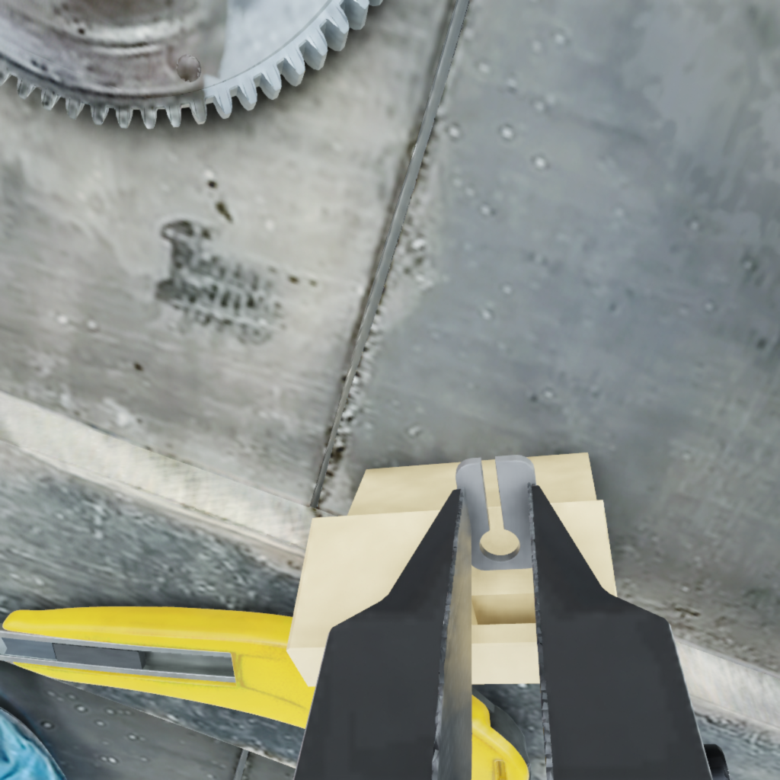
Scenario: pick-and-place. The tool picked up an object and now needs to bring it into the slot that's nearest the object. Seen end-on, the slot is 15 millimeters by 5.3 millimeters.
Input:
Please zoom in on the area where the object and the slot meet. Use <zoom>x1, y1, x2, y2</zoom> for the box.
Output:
<zoom>400, 420, 690, 710</zoom>
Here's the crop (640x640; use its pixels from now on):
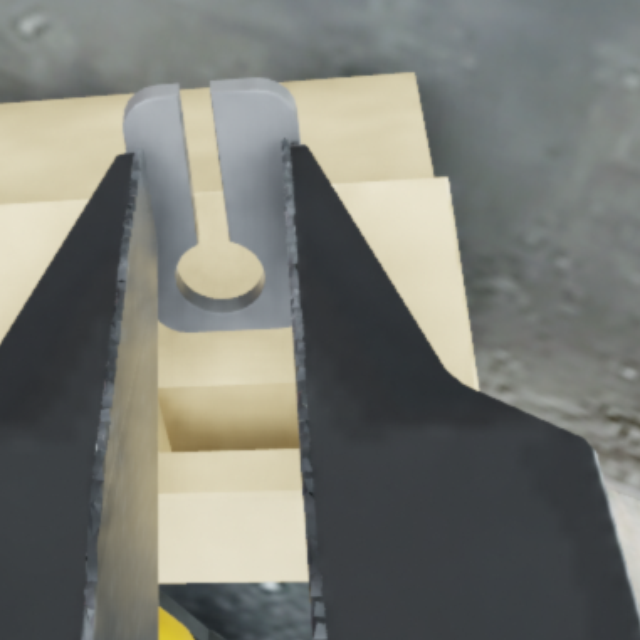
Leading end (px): (236, 325)
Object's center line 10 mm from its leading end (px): (220, 204)
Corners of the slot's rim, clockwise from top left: (155, 387), (360, 380), (366, 446), (154, 452)
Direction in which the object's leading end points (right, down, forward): [0.17, 0.90, 0.41]
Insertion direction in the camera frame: [0.21, 0.72, 0.66]
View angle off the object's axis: 51.4°
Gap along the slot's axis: 11 mm
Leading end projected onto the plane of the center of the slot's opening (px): (252, 412)
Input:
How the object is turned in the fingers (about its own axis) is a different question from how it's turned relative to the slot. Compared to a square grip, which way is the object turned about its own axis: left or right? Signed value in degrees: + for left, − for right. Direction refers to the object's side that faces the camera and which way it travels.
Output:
0.7
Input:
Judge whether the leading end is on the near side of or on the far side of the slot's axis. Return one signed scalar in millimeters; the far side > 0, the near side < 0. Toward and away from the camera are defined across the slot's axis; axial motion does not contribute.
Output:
0
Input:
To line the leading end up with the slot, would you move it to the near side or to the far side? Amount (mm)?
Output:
0 mm
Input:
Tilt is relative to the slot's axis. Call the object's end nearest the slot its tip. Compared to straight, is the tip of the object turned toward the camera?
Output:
Yes
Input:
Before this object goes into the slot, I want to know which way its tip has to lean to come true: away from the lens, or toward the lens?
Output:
Away from the lens
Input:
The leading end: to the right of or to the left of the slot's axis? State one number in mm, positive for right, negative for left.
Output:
0
